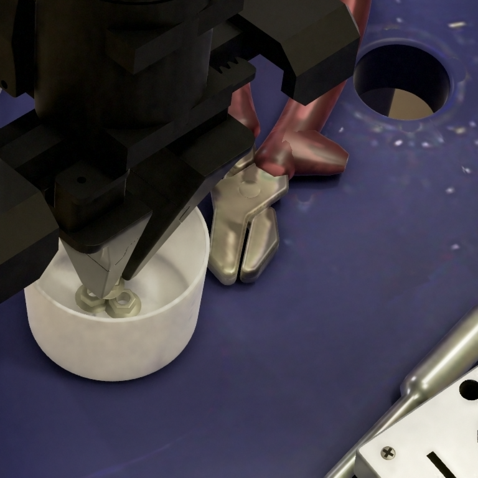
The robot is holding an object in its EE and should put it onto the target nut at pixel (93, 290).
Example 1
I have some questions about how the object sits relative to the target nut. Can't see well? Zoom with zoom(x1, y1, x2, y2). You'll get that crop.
zoom(70, 240, 170, 340)
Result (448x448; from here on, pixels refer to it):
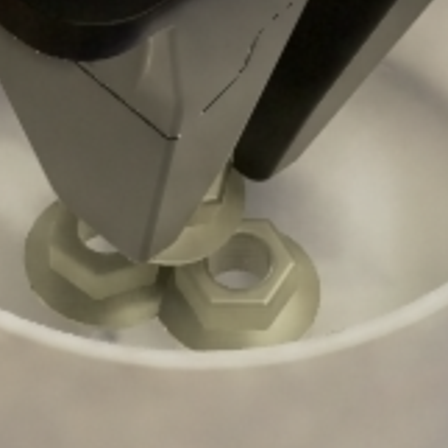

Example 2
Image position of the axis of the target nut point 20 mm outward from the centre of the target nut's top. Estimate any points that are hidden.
[111, 88]

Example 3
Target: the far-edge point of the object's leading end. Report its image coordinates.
[165, 116]

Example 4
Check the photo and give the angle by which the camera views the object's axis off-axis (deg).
31.9

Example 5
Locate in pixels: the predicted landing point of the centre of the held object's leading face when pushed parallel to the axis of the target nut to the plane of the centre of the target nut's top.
[160, 219]

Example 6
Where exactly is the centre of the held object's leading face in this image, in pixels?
[161, 190]

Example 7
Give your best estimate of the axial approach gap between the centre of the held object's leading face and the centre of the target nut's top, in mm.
4.3

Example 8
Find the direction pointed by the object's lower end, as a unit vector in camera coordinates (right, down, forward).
[-0.31, 0.49, 0.82]

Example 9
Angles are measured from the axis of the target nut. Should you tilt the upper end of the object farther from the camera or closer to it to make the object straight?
farther

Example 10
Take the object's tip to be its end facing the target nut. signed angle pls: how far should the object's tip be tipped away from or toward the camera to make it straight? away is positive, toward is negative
-4.5°

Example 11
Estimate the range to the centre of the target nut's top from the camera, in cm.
69.6 cm

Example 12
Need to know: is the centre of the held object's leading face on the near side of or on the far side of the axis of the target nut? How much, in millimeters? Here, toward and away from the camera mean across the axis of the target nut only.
0.6 mm to the far side

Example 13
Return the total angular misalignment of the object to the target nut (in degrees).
14.2
